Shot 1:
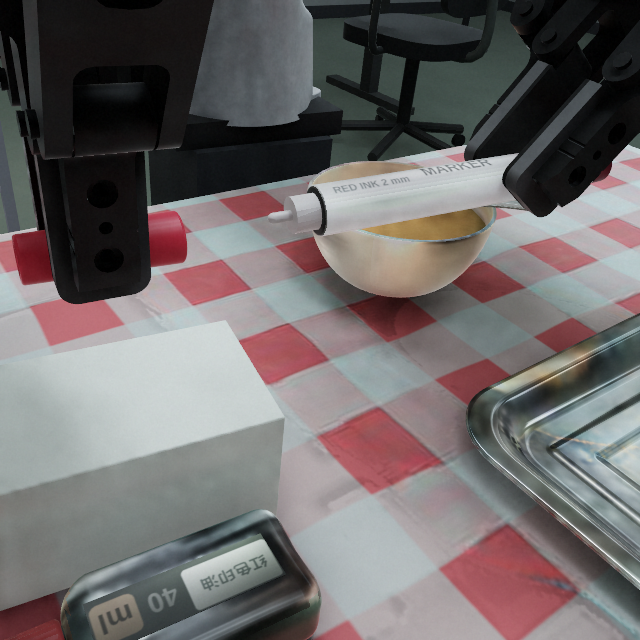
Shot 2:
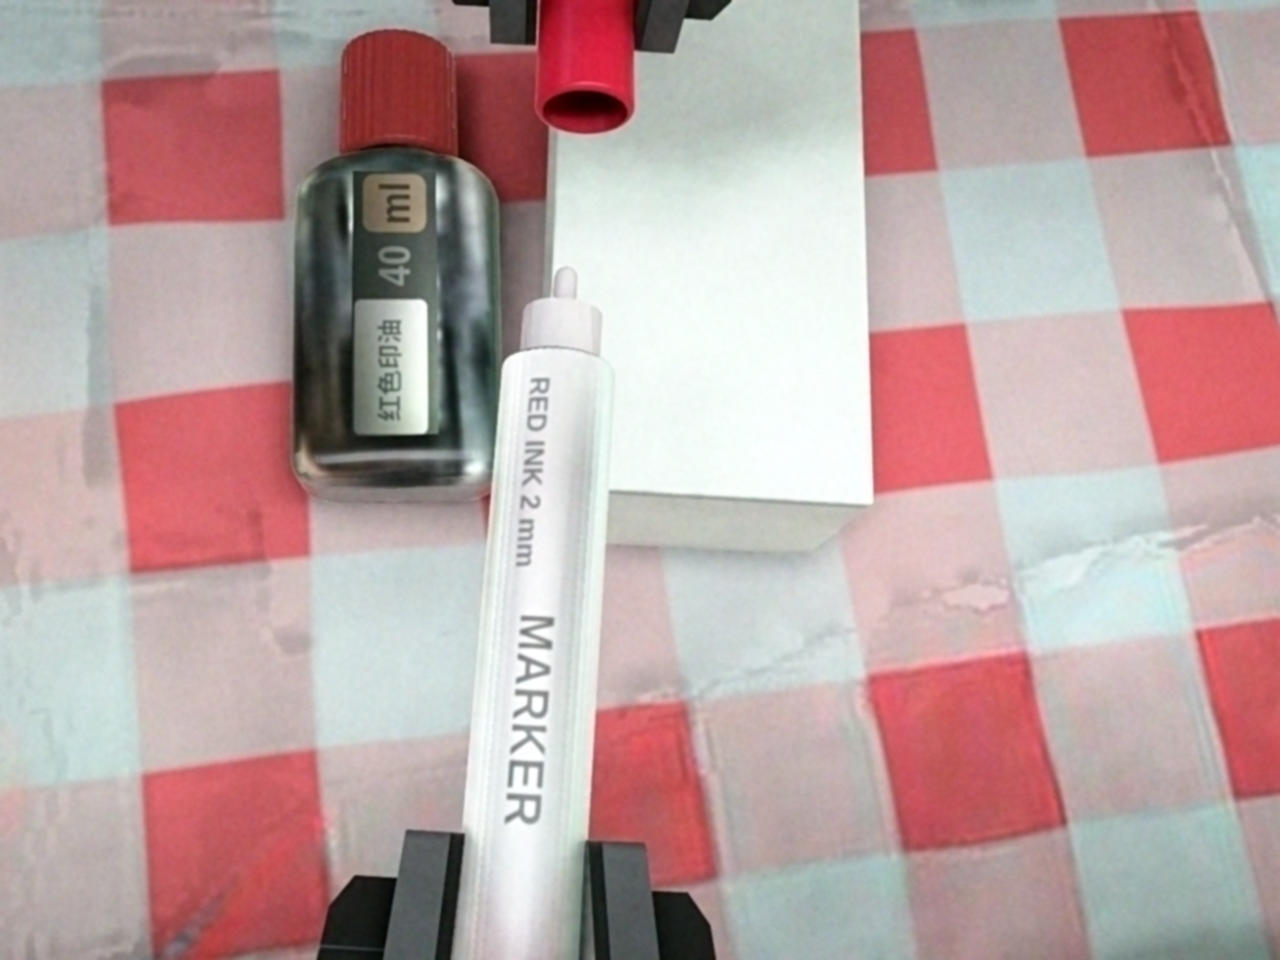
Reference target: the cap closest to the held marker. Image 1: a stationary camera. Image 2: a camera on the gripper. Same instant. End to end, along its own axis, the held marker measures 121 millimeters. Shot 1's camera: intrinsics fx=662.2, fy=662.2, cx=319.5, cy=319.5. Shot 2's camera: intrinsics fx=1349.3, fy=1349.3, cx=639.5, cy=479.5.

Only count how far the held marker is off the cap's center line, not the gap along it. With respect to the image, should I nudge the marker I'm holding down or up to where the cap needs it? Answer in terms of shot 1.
down

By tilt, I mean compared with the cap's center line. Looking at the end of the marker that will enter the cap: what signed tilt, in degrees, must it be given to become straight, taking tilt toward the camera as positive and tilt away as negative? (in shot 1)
4.5°

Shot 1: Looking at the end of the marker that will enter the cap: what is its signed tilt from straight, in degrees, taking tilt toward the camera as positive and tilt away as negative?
-4.5°

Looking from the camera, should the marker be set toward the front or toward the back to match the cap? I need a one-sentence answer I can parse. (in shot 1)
It should be set toward the back.

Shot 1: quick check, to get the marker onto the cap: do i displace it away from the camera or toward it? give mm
away from the camera, 3 mm
